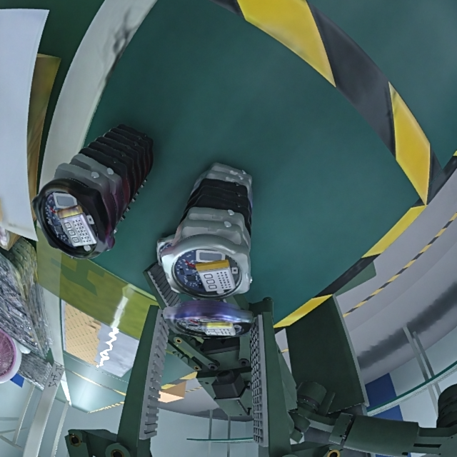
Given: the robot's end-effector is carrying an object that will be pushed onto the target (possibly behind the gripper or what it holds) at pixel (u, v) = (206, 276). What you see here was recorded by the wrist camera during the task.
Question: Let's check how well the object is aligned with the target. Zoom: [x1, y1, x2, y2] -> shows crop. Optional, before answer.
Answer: [140, 220, 290, 370]
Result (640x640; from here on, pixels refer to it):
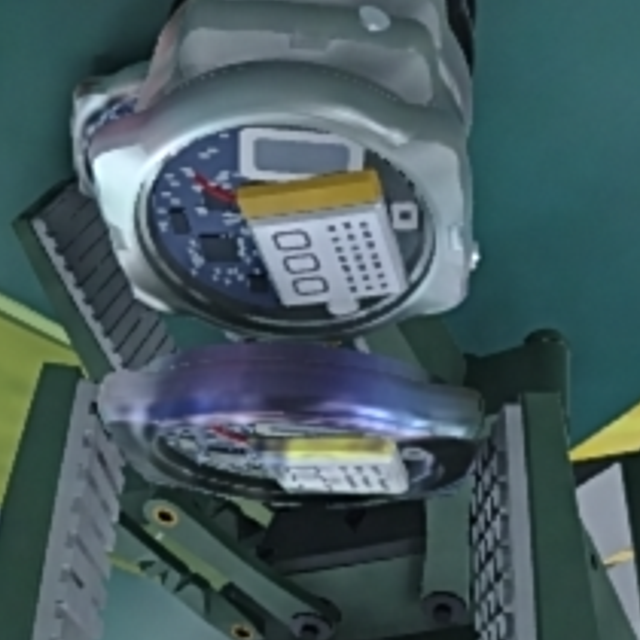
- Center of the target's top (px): x=283, y=243
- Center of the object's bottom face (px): x=297, y=401
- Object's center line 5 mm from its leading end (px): x=295, y=437
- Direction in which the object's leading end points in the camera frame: [0.02, -0.75, 0.67]
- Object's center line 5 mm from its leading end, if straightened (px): x=294, y=433
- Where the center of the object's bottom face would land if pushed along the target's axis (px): x=303, y=342

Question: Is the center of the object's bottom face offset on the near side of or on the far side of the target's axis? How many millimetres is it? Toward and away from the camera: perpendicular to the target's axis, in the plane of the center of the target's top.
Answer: Far side, 19.3 mm

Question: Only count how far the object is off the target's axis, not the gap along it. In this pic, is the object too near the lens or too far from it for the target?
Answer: Too far

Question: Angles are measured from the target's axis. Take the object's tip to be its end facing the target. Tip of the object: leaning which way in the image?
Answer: Left

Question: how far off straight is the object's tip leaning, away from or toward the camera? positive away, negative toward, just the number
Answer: -15°
